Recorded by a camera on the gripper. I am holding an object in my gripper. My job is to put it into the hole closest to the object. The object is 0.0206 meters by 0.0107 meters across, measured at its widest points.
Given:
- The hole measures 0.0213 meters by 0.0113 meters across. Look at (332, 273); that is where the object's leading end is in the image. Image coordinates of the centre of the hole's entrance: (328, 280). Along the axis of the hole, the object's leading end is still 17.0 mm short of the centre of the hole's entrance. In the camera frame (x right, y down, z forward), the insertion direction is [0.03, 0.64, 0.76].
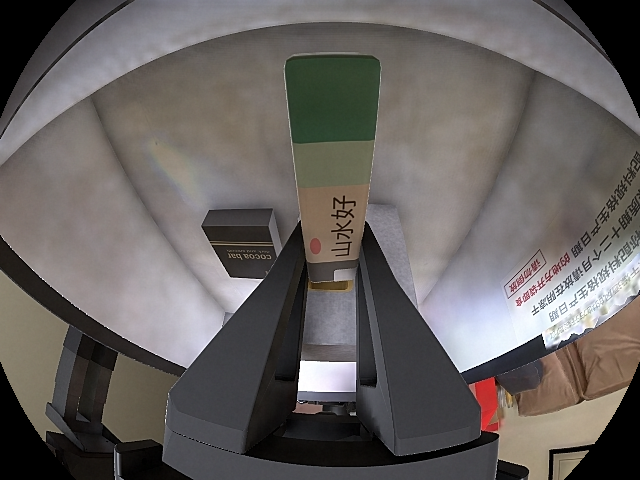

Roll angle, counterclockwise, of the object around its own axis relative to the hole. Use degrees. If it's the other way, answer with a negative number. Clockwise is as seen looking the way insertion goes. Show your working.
Across its leading end, its midline runs from (309, 275) to (354, 271)
Matched to the hole, that would run from (309, 273) to (354, 274)
So it's rolled about 7° counterclockwise
Answer: 7

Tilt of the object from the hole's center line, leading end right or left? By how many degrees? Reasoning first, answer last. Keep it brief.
Leading end at (332, 273)
50 mm back along its center line: (333, 176)
If it were straight, that would be at (333, 177)
The difference has a component of 0.7 px left
At about 3.6 px/mm, that's 0.7 / 3.6 = 0.2 mm
Its tail end leans asin(0.2 / 50) = 0° that way
Answer: 0°

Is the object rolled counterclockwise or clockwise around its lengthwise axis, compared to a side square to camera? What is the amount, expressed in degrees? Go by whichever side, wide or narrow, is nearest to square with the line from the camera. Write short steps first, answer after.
Across its leading end, its midline runs from (309, 275) to (354, 271)
Square to the camera, that would run from (309, 273) to (354, 274)
So it's rolled about 7° counterclockwise
Answer: 7° counterclockwise

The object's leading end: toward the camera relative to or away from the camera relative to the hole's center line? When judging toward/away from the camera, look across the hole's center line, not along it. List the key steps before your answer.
Leading end at (332, 273), hole at (328, 280)
Gap along the axis ≈ 17.0 mm
Pushed straight in, it lands at (331, 291)
Its miss has a component of 11.6 px toward the camera
Scale that way ≈ 1.73 px/mm
Offset = 11.6 / 1.73 = 6.7 mm
Answer: Toward

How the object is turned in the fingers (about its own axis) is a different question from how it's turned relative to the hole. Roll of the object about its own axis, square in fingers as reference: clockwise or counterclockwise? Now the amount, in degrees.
8° counterclockwise
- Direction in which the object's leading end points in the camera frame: [0.03, 0.65, 0.76]
